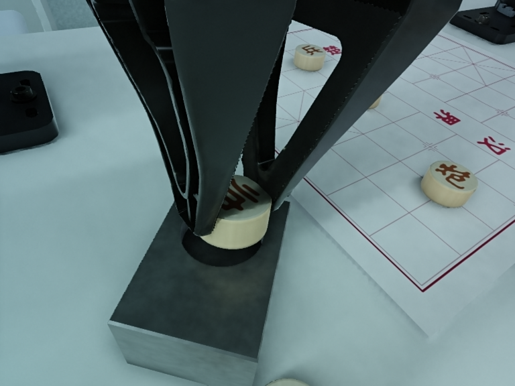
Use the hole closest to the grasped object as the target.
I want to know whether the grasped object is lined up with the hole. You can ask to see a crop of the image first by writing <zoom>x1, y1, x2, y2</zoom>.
<zoom>150, 150, 320, 320</zoom>
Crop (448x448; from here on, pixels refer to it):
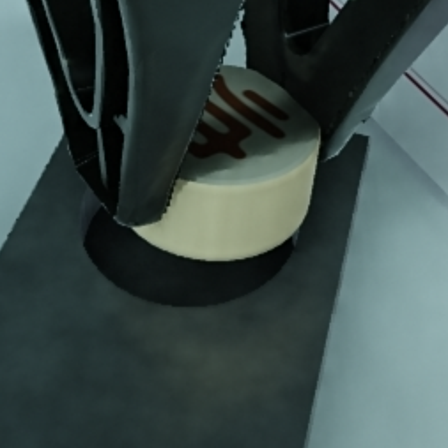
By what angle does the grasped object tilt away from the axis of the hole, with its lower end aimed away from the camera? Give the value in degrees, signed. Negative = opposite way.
-9
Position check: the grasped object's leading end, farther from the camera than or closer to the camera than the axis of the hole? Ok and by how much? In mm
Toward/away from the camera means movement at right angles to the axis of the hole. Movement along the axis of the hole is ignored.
closer, 1 mm
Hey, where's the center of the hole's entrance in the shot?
(190, 213)
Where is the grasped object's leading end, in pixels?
(212, 195)
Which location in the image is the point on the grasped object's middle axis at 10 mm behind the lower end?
(218, 134)
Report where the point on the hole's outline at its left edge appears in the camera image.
(79, 209)
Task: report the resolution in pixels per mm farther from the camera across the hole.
5.9
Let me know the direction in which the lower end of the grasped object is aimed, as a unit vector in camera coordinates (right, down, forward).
[-0.11, 0.80, 0.59]
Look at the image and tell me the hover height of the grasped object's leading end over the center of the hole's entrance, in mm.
5 mm
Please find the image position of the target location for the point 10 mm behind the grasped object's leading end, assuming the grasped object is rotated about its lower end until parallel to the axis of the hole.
(215, 142)
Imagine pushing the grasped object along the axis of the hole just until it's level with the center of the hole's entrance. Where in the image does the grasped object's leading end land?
(211, 219)
